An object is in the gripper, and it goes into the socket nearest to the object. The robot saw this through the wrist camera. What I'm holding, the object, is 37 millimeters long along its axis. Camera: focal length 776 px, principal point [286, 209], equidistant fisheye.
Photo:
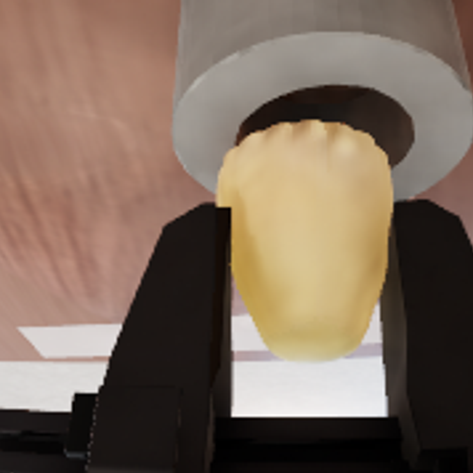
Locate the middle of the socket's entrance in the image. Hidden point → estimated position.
[325, 141]
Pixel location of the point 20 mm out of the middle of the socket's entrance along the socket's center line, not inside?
[331, 236]
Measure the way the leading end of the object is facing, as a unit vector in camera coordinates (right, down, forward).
[-0.01, -0.81, 0.58]
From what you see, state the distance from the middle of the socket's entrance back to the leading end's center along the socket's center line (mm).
4.1 mm
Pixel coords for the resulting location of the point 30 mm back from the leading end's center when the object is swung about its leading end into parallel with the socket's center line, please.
[311, 321]
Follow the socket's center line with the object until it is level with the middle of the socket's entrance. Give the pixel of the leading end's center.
[303, 153]
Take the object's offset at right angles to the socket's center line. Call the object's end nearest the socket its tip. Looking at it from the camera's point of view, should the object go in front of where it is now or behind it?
front
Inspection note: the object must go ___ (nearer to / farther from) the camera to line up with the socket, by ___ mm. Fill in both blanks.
Nearer to, 3.5 mm
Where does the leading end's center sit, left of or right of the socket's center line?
Left
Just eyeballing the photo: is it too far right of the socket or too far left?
It's too far left.
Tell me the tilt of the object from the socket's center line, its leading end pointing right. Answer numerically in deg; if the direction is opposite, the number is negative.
1
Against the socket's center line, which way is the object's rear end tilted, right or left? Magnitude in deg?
Left, 1°
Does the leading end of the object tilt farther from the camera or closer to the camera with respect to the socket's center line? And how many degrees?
Farther, 5°
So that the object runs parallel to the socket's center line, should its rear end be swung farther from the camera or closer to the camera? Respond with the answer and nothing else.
Farther
